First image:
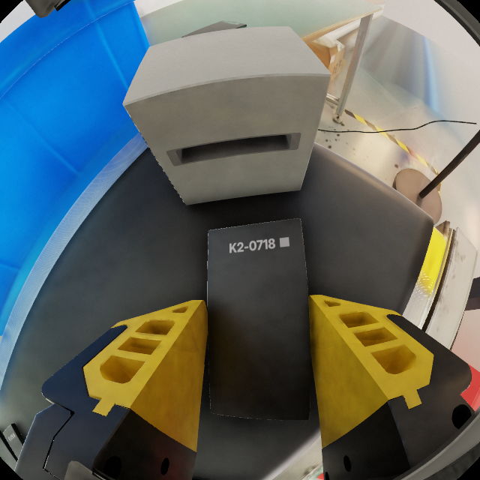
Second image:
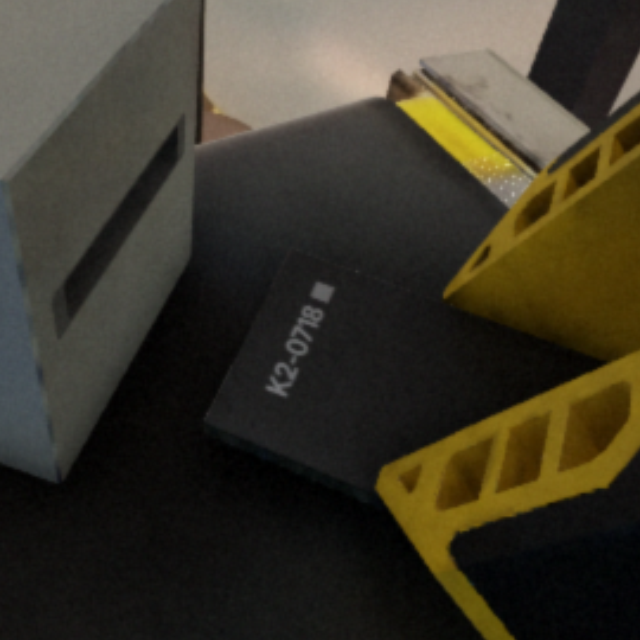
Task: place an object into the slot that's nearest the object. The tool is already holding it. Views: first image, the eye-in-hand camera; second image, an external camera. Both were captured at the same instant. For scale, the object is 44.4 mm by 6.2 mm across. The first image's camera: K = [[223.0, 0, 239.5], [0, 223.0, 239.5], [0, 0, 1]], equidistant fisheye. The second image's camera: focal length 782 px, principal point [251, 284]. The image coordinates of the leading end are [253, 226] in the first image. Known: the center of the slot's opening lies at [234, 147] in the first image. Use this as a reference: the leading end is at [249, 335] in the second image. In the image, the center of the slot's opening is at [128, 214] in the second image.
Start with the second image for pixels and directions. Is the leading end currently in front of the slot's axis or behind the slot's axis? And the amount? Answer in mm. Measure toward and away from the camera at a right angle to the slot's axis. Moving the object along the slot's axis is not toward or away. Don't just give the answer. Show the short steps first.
The second image: leading end at [249, 335], slot at [128, 214]
The first image: leading end at [253, 226], slot at [234, 147]
Let g be the gap along the axis, d the offset away from the second image's camera, and s the offset downward in the second image
s ≈ 15.5 mm
In the second image it looks 30.7 mm out along the axis: 0.94 g + 0.33 d - 0.02 s = 30.7
In the first image it looks 4.4 mm across the axis (right is positive): 0.68 d - 0.73 s = 4.4
Solving: g = 24.9 mm, d = 23.1 mm
Final answer: 23.1 mm behind
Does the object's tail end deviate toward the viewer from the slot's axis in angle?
yes
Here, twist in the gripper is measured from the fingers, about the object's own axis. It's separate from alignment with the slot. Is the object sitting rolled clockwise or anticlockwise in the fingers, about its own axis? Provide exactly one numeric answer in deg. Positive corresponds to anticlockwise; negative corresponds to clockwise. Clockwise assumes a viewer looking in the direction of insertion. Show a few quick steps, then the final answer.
Across its leading end, its midline runs from [202, 428] to [290, 253]
Square in the fingers, that would run from [202, 415] to [288, 268]
So it's rolled about 13° anticlockwise
Final answer: 13
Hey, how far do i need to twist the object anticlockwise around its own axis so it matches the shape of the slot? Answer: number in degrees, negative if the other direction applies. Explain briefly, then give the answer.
Across its leading end, its midline runs from [202, 428] to [290, 253]
Matched to the slot, that would run from [202, 416] to [288, 267]
So it's rolled about 13° anticlockwise
Final answer: -13
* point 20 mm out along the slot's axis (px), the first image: [239, 187]
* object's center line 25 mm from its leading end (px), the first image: [255, 279]
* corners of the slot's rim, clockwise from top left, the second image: [177, 124], [177, 161], [68, 322], [63, 284]
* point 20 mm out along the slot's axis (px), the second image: [230, 245]
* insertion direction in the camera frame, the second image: [-0.94, -0.29, 0.16]
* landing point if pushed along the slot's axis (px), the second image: [139, 300]
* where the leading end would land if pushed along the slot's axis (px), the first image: [247, 182]
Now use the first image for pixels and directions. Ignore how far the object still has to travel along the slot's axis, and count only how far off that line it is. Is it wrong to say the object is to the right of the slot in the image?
No
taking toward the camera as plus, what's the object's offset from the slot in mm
-27.8 mm
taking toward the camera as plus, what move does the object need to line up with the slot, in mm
+27.8 mm
